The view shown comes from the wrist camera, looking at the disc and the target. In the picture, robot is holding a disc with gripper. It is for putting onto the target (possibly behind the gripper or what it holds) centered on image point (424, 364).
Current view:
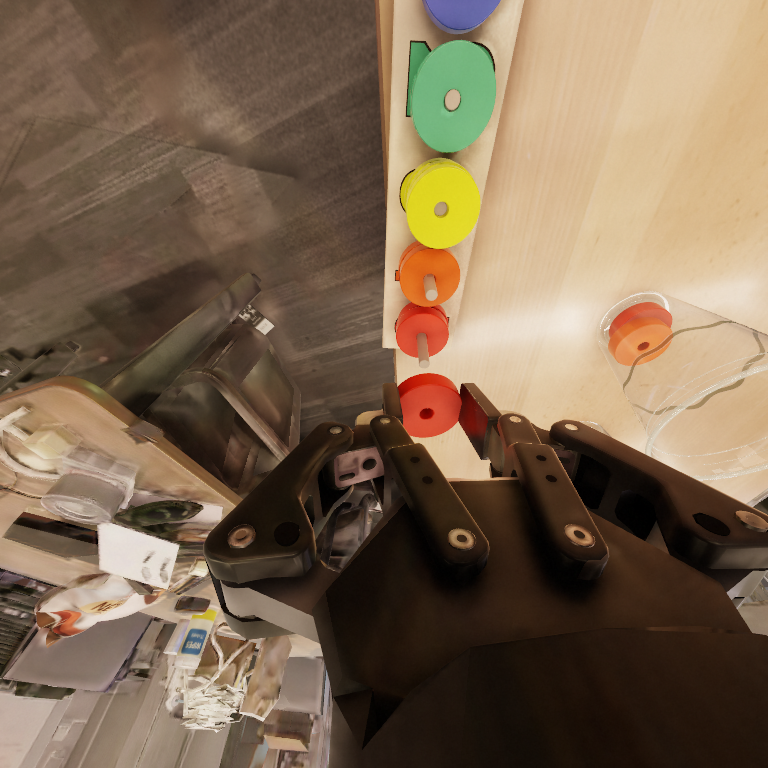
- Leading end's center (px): x=424, y=400
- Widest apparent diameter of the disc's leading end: 68 px
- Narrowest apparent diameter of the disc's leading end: 52 px
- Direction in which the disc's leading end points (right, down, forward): [-0.06, -0.59, 0.81]
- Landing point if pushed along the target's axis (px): x=420, y=363
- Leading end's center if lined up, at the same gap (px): x=428, y=401
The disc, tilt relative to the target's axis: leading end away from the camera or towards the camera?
Away
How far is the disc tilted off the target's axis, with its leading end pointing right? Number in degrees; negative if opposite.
-6
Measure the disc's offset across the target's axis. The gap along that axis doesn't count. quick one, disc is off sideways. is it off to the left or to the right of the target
to the left
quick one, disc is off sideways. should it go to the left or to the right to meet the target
to the right
